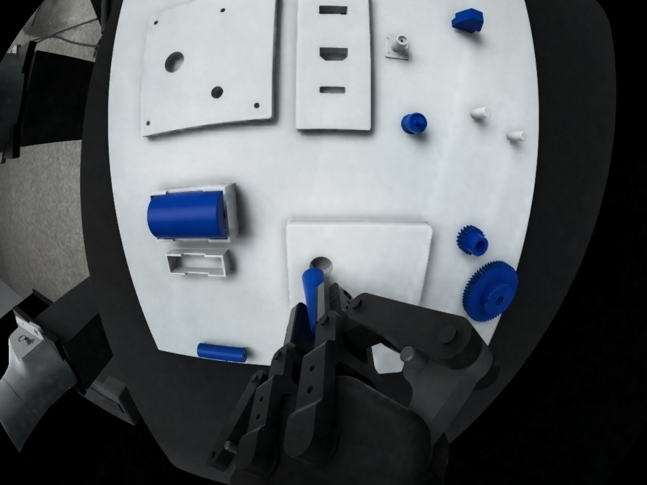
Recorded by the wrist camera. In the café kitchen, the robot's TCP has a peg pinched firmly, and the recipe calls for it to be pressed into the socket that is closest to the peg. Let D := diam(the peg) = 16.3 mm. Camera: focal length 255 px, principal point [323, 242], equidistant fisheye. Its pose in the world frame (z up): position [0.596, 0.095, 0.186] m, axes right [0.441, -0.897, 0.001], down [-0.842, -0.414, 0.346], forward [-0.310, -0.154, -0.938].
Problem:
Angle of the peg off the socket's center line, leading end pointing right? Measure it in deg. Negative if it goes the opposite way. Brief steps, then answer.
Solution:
Leading end at [313, 276]
10 mm back along its center line: [315, 285]
If it were straight, that would be at [312, 283]
The difference has a component of 2.7 px right
At about 1.48 px/mm, that's 2.7 / 1.48 = 1.8 mm
Its tail end leans asin(1.8 / 10) = 10° that way, so its leading end points left
Answer: -10

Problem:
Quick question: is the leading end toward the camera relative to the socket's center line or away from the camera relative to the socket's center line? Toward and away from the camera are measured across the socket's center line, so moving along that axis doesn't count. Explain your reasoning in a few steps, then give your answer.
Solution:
Leading end at [313, 276], socket at [321, 267]
Gap along the axis ≈ 5.6 mm
Pushed straight in, it lands at [313, 273]
Its miss has a component of 6.0 px away from the camera
Scale that way ≈ 1.23 px/mm
Offset = 6.0 / 1.23 = 4.9 mm
Answer: Away

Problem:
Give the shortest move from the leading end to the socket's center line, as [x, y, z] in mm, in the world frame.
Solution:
[6.6, -3.1, 0.0]

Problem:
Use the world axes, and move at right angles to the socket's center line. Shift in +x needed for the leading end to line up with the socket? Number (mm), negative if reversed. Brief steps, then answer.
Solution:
Move right ≈ 5.4 mm, along [0.39, -0.92, 0.00]
Move away from the camera ≈ -4.9 mm, along [-0.92, -0.39, 0.00]
x: 5.4 × 0.39 + -4.9 × -0.92 = 6.6 mm
Answer: 6.6

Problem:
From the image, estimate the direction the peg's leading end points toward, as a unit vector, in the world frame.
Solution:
[0.07, 0.22, -0.97]

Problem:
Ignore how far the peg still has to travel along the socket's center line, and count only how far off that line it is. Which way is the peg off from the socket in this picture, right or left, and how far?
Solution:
Left, 5.4 mm

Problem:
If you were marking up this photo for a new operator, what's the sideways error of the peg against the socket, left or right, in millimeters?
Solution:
Left, 5.4 mm

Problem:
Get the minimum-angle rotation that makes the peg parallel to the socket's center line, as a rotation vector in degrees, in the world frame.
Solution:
[-13, 4, 0]

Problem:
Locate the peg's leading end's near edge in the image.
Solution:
[313, 267]

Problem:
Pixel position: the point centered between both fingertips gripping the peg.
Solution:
[320, 309]

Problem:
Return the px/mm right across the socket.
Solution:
1.4

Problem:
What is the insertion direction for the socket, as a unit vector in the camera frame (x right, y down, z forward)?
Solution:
[0.00, -0.35, 0.94]

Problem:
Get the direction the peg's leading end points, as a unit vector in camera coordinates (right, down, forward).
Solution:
[-0.17, -0.49, 0.86]

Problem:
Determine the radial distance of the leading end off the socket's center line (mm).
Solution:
7.3
